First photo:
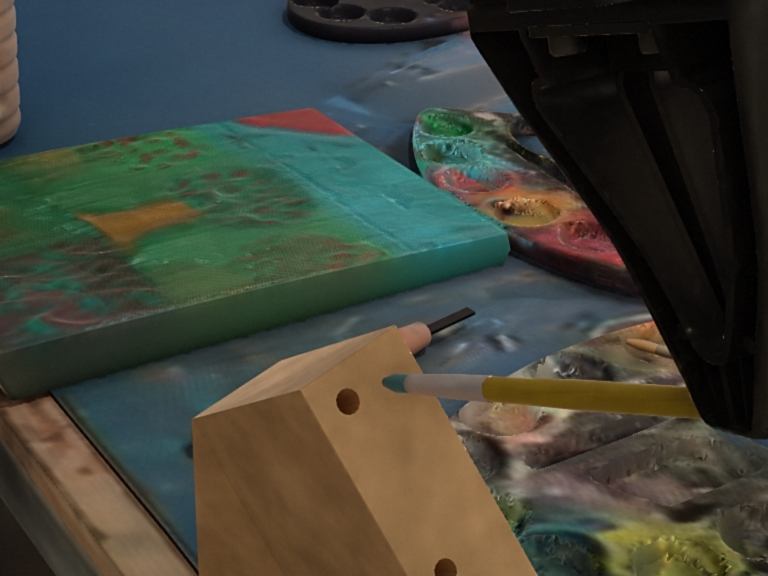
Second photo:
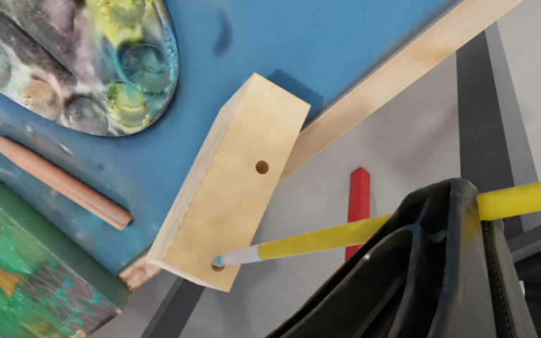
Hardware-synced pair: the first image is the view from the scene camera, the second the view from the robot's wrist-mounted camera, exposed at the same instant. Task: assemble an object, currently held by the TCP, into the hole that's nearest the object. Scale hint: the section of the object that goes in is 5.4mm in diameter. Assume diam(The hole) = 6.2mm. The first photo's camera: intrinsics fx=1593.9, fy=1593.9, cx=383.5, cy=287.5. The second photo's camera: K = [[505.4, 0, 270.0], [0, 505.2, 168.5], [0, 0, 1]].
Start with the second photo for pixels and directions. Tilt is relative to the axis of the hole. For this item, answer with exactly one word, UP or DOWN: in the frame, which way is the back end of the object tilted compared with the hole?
UP

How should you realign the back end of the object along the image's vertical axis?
Tilt it down

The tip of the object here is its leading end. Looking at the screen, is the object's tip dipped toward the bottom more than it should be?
Yes

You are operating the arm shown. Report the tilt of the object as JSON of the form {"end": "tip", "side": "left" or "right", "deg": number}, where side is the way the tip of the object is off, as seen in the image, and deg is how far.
{"end": "tip", "side": "left", "deg": 8}

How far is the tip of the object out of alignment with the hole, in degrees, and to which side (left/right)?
8 degrees, left

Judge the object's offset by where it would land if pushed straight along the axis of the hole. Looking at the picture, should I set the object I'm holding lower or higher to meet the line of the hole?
lower

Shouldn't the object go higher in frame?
No

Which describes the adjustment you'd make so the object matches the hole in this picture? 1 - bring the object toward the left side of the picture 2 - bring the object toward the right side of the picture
2
